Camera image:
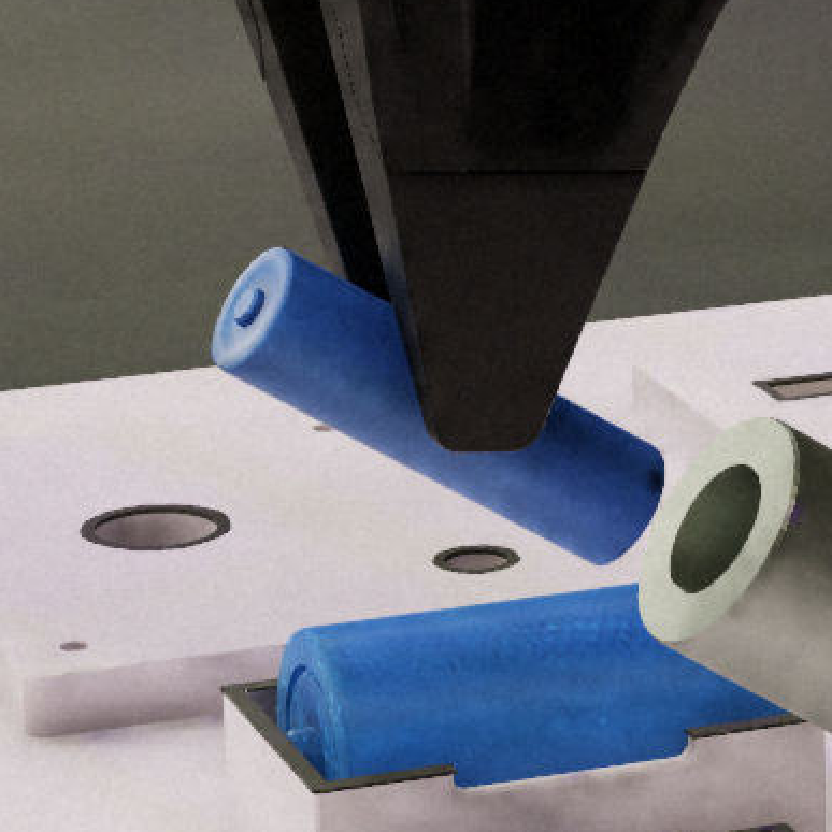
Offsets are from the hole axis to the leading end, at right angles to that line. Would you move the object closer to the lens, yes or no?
No
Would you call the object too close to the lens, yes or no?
Yes
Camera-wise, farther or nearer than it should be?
Nearer
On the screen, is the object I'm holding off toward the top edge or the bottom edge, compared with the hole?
bottom
